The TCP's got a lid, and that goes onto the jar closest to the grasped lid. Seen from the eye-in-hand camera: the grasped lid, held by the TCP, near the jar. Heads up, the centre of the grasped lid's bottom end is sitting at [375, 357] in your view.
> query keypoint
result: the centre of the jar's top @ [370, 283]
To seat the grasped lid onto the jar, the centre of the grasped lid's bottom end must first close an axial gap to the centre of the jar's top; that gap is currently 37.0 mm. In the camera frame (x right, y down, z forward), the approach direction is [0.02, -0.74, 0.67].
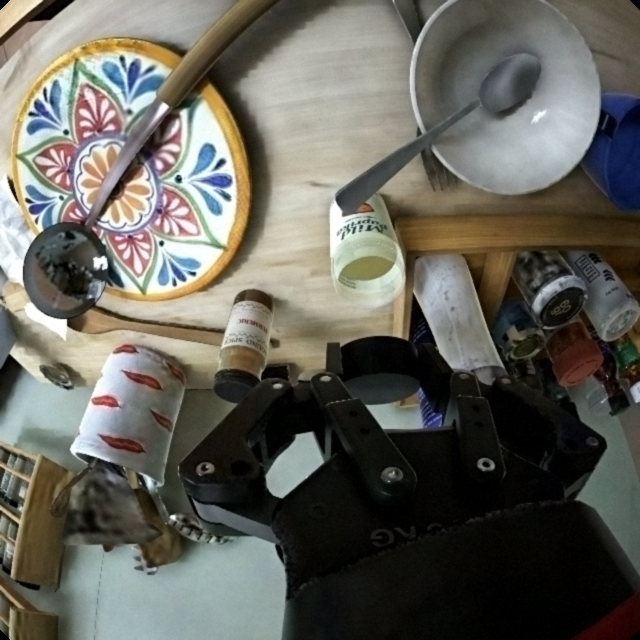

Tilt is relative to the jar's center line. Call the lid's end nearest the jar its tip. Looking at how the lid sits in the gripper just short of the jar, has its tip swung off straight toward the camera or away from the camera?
Its tip has swung 7° toward the camera.
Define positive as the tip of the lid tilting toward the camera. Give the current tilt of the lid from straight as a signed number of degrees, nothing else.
7
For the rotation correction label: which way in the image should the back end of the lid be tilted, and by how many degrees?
Right, 2°
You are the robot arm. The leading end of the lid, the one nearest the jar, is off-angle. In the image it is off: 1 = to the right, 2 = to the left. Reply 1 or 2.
1
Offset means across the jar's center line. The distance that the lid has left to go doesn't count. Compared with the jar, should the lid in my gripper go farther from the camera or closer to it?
It should go closer to the camera.
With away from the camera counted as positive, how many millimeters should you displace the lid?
-25 mm
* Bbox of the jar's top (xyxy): [333, 253, 406, 308]
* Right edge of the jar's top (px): [406, 278]
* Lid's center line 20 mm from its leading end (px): [377, 389]
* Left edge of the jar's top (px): [334, 288]
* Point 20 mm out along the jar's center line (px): [373, 306]
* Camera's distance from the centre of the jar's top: 18.7 cm
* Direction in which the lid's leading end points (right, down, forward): [0.02, -0.82, 0.57]
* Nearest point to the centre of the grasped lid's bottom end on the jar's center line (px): [377, 329]
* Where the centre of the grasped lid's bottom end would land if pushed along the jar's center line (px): [369, 311]
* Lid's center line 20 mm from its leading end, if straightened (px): [378, 387]
